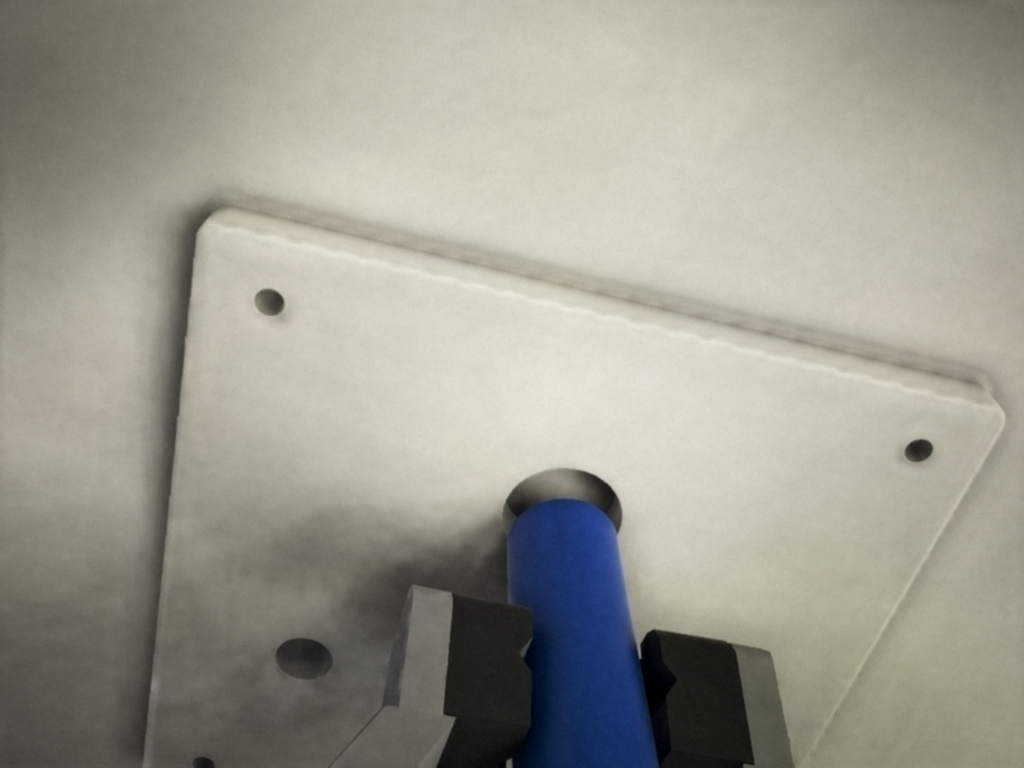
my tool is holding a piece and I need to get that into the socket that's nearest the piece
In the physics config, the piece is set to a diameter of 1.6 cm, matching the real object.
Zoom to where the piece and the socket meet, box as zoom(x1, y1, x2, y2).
zoom(310, 308, 770, 768)
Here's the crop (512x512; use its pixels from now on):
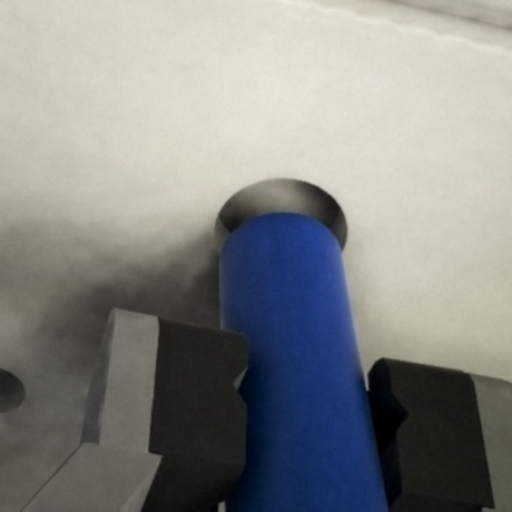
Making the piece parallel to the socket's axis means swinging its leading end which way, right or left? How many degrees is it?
1.6° right
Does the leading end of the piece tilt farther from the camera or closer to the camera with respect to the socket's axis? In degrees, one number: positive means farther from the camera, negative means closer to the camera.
+0.3
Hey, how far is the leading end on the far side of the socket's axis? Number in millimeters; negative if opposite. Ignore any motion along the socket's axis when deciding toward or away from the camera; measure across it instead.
+3.0
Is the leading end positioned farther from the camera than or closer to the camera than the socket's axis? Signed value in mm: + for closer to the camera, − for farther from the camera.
-3.0
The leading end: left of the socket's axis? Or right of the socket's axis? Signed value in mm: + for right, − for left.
-0.2
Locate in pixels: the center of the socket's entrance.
(280, 233)
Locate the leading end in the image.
(280, 259)
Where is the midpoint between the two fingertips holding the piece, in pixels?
(295, 364)
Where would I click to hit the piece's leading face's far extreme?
(283, 307)
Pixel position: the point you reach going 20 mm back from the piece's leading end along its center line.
(291, 369)
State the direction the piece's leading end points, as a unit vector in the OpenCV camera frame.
[-0.02, -0.49, 0.87]
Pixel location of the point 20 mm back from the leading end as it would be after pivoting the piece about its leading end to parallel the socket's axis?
(286, 370)
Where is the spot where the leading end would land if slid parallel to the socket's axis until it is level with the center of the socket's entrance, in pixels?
(279, 252)
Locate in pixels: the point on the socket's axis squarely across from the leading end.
(281, 241)
